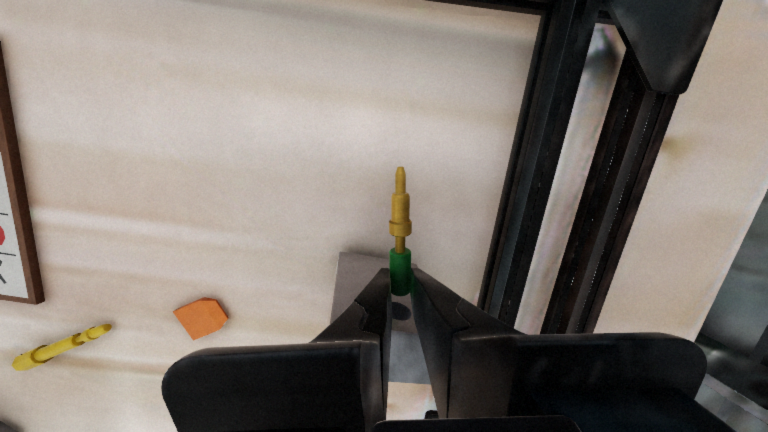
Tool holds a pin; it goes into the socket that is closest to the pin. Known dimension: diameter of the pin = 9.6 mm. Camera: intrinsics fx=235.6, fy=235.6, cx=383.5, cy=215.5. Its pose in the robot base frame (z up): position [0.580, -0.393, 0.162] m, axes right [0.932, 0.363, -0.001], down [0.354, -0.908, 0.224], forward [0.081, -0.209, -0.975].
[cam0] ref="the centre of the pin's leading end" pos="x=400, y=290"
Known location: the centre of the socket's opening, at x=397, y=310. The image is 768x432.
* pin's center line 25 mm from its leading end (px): x=400, y=240
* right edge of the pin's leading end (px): x=410, y=292
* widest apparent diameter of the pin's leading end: 21 px
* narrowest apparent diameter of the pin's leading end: 12 px
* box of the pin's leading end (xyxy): [389, 284, 410, 297]
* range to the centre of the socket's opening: 12.2 cm
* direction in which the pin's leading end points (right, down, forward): [0.02, 0.96, 0.28]
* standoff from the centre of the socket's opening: 11.7 mm
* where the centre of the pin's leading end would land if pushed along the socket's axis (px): x=394, y=312
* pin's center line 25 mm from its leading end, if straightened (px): x=414, y=240

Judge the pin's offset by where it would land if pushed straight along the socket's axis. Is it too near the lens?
Yes

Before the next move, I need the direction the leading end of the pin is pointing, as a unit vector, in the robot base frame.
[0.38, -0.92, -0.06]

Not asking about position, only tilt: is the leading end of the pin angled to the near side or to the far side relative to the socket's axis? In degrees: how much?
6° to the far side

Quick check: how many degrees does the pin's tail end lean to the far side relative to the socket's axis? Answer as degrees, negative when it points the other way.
-6

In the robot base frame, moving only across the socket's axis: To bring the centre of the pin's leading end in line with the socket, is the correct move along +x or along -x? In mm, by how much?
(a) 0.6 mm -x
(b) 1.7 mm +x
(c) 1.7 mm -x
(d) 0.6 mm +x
b

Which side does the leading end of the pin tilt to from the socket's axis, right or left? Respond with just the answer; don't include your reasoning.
right

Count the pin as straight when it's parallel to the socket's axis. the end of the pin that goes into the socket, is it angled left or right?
right

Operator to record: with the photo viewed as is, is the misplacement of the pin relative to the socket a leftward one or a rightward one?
Leftward

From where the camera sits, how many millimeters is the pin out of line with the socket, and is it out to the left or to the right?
1.3 mm, to the left

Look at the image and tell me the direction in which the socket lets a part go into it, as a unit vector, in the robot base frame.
[0.14, -0.99, 0.00]

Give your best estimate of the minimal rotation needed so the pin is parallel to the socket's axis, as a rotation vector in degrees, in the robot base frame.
[-3, 0, -14]
